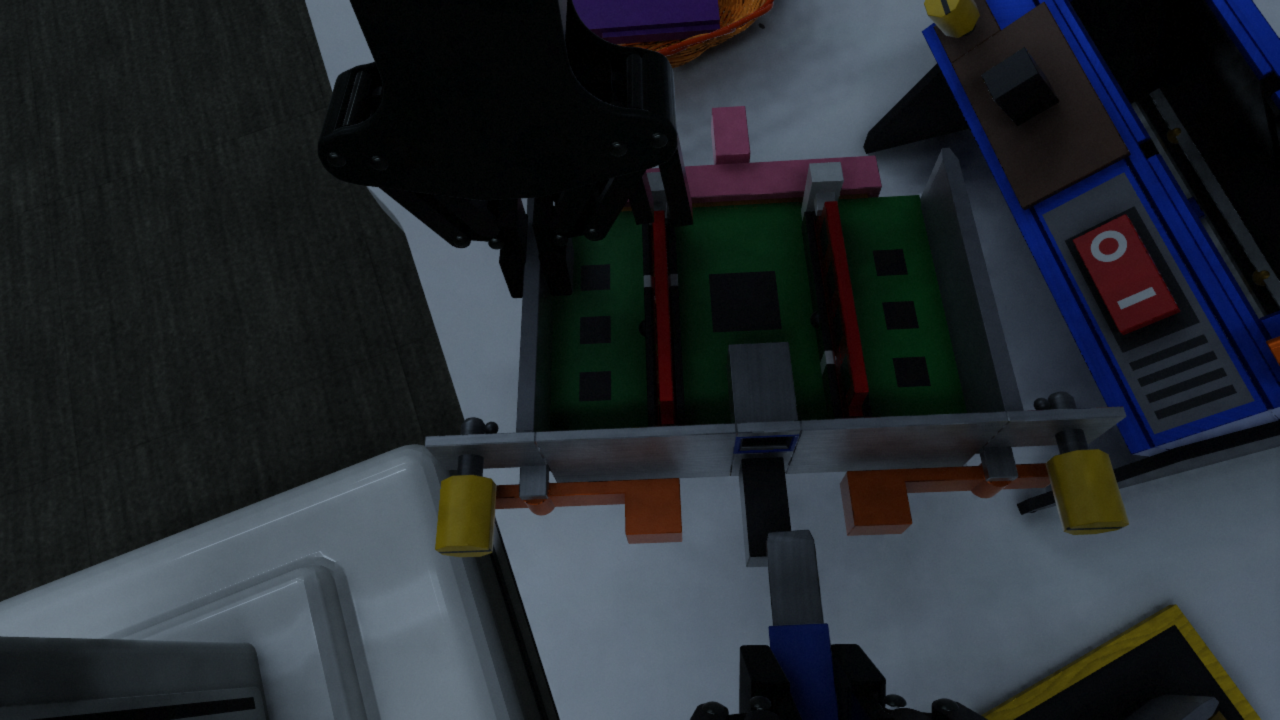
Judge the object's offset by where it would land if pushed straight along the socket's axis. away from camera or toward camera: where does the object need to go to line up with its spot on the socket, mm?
away from camera, 1.9 mm
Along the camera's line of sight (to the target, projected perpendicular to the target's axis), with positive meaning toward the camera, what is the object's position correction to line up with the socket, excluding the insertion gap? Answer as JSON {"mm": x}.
{"mm": -1.9}
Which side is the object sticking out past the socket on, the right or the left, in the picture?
right
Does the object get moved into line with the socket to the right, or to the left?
left
